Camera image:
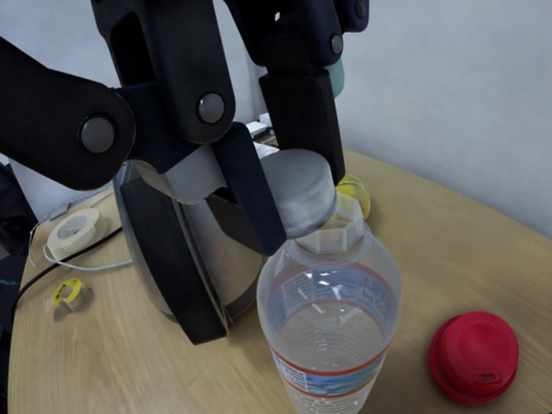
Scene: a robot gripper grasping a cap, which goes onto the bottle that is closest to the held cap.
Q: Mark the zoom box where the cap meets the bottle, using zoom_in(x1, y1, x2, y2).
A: zoom_in(160, 100, 410, 350)
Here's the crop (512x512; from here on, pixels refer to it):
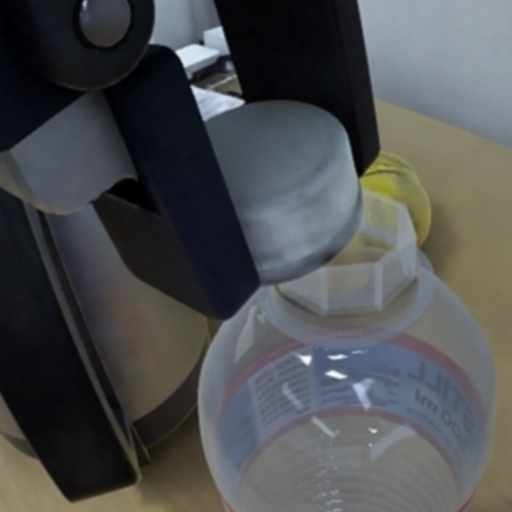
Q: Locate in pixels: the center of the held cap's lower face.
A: (269, 214)
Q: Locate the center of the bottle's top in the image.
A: (343, 226)
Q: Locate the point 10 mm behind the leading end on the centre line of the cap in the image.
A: (253, 163)
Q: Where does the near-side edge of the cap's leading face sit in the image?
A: (272, 286)
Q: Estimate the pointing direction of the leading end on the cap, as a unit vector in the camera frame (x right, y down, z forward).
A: [0.26, 0.71, 0.65]
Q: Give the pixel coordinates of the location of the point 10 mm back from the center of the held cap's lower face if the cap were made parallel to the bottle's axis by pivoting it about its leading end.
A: (261, 157)
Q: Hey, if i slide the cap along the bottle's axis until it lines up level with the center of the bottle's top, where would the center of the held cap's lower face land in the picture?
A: (272, 237)
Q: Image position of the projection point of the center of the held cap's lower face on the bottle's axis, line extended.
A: (342, 202)
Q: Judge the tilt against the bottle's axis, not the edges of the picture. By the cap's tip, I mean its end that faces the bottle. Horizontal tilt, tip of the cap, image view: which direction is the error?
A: Right
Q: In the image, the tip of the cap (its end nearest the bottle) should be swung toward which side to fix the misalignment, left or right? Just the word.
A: left
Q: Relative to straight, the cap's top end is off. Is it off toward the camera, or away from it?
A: toward
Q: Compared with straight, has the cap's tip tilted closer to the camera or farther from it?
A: Farther from the camera.
